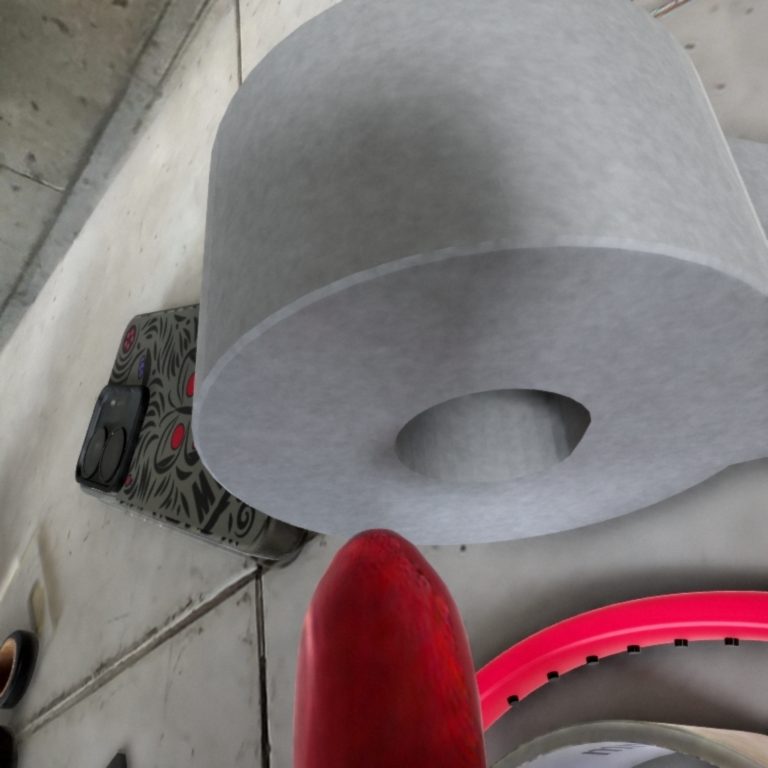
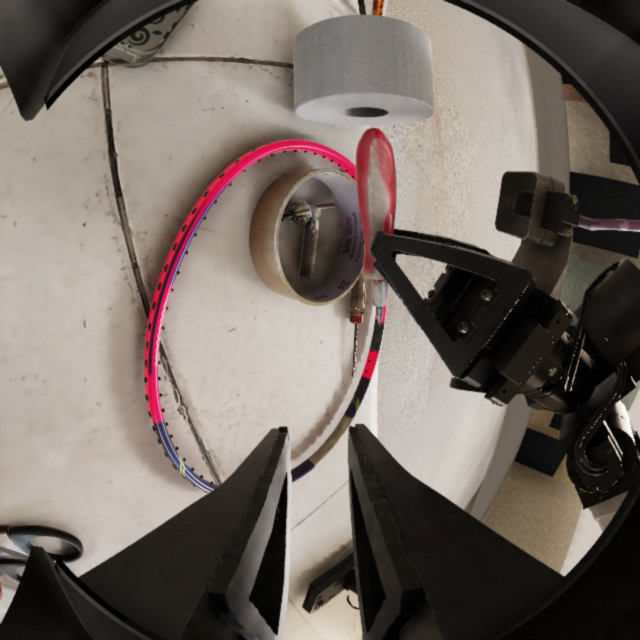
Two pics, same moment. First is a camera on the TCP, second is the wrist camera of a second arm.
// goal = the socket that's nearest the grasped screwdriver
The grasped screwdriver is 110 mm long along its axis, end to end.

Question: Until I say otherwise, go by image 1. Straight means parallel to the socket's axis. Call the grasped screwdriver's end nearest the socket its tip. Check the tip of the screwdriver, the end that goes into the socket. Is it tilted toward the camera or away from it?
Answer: Away from it

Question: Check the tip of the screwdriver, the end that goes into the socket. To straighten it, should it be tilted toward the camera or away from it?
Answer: Toward the camera

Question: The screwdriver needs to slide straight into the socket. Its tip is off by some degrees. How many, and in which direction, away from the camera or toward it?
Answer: 3 degrees, away from the camera.

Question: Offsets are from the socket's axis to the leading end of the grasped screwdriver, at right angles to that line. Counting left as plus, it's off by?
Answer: 16 mm

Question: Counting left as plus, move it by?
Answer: -16 mm

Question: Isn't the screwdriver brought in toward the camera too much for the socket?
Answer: Yes
